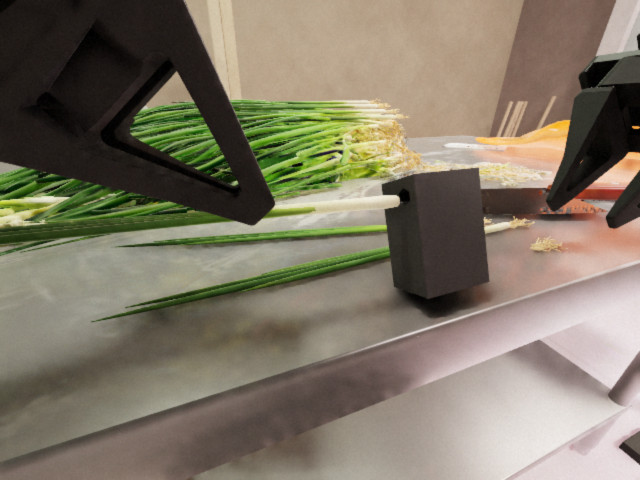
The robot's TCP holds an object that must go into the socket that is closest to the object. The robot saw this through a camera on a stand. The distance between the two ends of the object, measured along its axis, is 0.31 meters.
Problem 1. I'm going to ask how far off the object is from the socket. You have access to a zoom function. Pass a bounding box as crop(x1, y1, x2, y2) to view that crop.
crop(350, 150, 450, 250)
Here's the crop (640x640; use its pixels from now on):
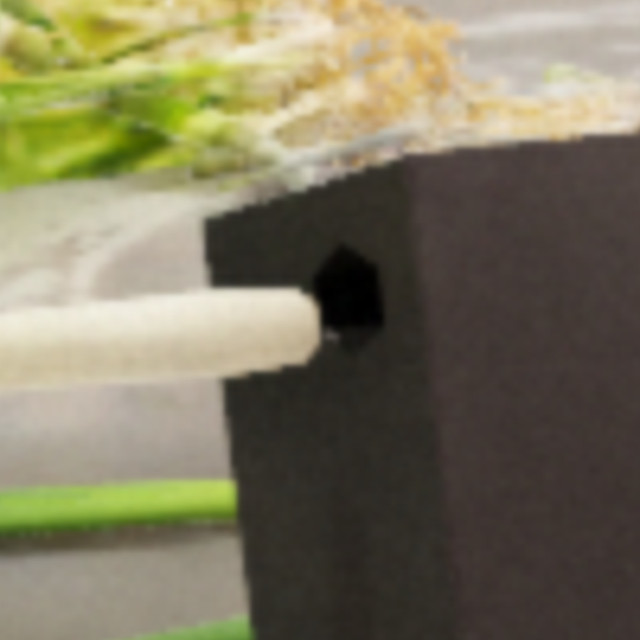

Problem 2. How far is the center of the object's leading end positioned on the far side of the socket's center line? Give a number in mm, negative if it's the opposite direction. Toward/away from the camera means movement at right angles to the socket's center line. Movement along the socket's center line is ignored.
1.2

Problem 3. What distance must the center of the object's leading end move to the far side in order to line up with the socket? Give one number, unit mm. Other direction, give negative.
-1.2

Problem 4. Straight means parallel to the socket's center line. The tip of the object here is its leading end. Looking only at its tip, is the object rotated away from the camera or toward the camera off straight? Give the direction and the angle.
Toward the camera, 3.4°

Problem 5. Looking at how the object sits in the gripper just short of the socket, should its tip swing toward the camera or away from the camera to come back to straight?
Its tip should swing 3.4° away from the camera.

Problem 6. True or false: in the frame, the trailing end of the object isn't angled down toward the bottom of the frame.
True

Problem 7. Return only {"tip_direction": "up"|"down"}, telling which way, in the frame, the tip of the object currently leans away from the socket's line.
{"tip_direction": "down"}

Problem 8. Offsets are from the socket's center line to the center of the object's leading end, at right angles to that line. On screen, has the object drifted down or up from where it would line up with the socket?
Down

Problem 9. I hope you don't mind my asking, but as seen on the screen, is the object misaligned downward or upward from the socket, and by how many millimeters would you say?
Downward, 1.6 mm
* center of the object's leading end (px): (314, 325)
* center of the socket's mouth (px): (347, 300)
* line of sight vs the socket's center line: 53.7°
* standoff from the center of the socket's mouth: 2.5 mm
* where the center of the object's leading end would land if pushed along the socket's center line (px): (340, 321)
